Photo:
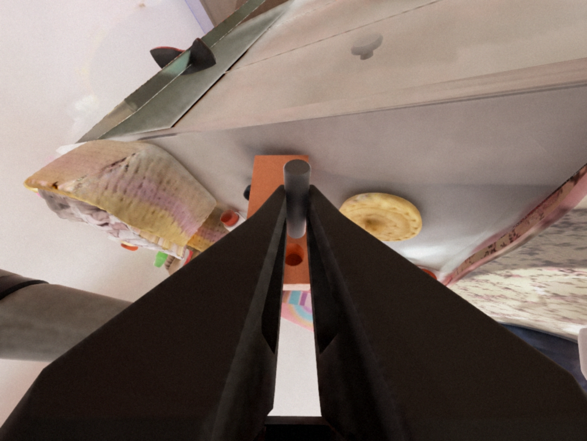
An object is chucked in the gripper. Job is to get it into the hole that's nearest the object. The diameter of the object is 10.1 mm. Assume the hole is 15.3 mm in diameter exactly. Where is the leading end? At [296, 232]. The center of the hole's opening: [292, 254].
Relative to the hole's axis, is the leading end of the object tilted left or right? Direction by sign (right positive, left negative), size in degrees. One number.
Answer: -1
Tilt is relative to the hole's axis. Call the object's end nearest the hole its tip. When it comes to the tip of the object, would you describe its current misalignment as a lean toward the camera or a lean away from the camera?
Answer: Toward
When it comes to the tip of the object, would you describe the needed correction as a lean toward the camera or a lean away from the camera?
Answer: Away
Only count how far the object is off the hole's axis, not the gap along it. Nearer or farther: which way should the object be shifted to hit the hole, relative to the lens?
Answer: Nearer
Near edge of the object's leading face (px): [296, 240]
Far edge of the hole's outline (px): [292, 243]
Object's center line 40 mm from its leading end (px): [297, 176]
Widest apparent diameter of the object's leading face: 18 px
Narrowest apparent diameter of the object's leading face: 15 px
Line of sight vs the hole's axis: 15 degrees
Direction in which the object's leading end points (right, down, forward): [0.00, 0.58, 0.81]
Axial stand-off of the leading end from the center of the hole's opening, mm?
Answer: Unclear at this size: probably 15 to 28 mm. A closer look would settle it.
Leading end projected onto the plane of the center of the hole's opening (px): [296, 245]
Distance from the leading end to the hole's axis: 6.7 mm
